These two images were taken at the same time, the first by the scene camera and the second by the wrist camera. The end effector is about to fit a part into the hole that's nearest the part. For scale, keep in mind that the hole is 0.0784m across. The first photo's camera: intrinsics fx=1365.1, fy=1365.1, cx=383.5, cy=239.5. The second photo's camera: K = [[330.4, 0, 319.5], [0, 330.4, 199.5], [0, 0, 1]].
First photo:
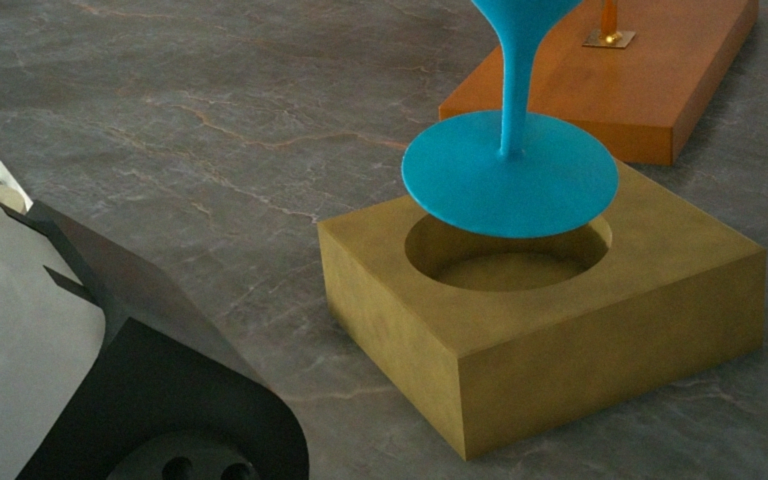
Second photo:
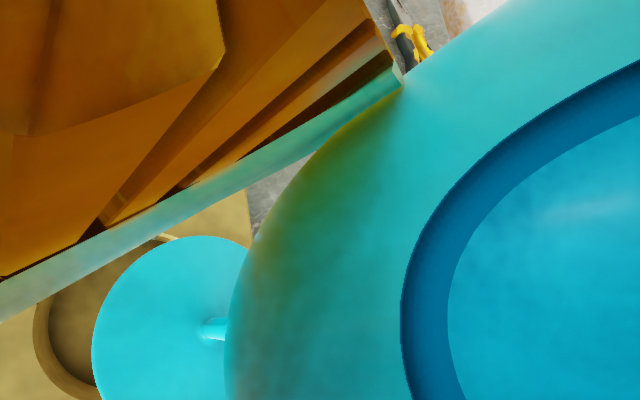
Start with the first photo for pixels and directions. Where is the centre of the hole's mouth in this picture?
[507, 238]
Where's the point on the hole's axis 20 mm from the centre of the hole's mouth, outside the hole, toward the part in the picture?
[504, 191]
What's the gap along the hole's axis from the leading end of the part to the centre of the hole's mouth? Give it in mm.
39.7 mm
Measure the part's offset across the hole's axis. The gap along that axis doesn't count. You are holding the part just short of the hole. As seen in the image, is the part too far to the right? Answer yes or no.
Yes
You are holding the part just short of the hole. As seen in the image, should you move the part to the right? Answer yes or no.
No
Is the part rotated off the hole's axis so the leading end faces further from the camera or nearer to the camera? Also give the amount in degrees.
further, 10°
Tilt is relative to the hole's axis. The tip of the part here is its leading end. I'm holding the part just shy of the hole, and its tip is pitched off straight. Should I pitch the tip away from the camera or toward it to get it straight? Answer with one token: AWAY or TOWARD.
TOWARD
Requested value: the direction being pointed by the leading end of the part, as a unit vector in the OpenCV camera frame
[-0.01, 0.78, 0.62]
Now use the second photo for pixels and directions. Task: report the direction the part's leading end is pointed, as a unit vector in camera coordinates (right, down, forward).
[-0.63, 0.27, 0.73]
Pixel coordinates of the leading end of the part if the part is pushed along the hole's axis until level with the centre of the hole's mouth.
[190, 321]
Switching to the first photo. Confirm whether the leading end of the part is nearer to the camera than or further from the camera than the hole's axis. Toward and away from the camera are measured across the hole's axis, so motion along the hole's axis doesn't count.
nearer
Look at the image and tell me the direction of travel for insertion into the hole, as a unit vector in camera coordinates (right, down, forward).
[0.10, 0.88, 0.47]
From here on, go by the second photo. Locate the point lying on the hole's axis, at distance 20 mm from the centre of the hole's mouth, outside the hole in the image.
[138, 314]
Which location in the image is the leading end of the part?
[203, 327]
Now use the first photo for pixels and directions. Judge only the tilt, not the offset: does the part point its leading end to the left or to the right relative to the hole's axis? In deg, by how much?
left, 6°
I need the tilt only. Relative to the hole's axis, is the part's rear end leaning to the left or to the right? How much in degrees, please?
right, 6°
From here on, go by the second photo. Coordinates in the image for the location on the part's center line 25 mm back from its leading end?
[230, 329]
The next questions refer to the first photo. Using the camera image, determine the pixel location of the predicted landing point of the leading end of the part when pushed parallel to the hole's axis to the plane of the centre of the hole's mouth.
[515, 270]
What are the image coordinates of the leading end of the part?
[509, 172]
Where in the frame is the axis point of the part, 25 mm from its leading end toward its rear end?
[514, 112]
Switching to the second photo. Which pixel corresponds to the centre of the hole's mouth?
[138, 312]
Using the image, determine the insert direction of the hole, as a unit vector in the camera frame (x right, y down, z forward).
[-0.47, 0.24, 0.85]
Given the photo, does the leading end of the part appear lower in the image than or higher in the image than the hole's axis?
lower
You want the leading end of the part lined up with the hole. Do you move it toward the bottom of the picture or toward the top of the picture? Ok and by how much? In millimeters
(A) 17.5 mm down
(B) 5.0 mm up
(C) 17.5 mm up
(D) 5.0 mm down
B
